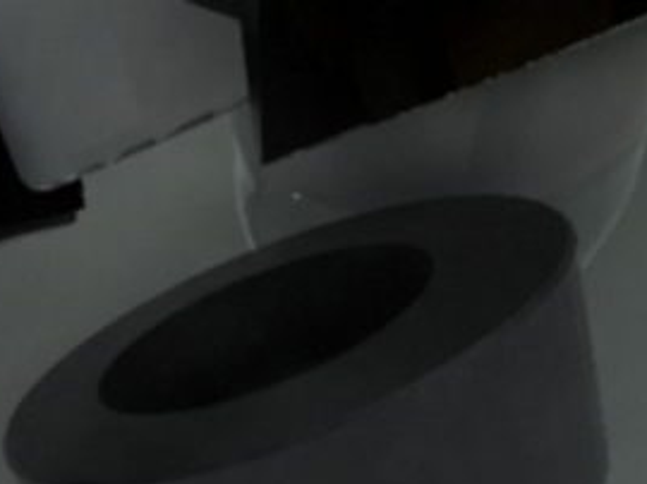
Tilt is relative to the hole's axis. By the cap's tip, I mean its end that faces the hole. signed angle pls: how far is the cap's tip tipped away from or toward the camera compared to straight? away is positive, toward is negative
-5°
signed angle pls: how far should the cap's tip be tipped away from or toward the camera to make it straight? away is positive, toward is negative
+5°
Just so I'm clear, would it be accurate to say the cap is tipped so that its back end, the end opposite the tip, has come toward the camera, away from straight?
No
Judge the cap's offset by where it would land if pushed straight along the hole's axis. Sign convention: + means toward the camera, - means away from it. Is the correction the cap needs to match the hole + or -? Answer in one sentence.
The correction is -.
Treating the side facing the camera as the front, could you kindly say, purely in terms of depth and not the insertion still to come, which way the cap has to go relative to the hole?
Toward the back
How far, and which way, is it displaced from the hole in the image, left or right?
1 mm right
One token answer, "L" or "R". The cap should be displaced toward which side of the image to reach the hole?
L
